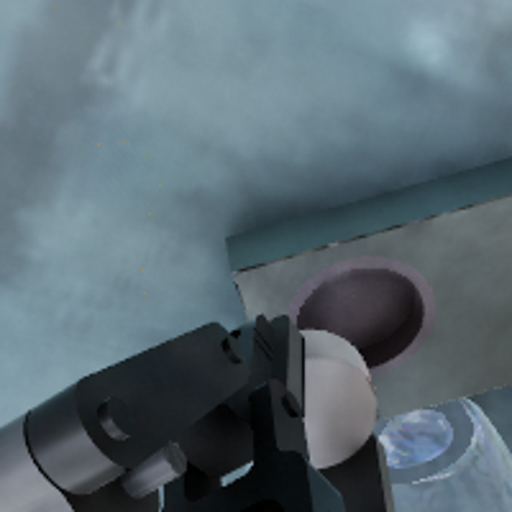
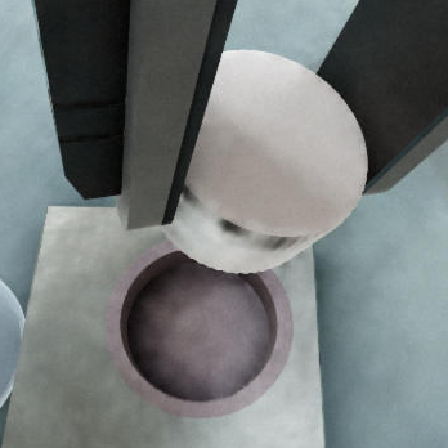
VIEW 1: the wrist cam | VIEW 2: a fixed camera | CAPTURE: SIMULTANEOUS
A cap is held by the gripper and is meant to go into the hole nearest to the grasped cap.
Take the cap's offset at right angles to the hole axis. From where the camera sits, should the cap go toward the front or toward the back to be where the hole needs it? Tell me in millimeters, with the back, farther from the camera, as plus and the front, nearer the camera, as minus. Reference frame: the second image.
-18.9 mm

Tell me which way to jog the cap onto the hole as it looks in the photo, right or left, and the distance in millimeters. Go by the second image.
Left, 3.3 millimeters

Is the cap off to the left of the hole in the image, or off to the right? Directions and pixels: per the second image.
It's off to the right.

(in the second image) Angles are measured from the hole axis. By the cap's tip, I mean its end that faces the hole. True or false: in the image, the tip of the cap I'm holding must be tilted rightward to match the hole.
True

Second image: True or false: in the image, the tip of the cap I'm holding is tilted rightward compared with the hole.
False

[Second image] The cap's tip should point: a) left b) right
b
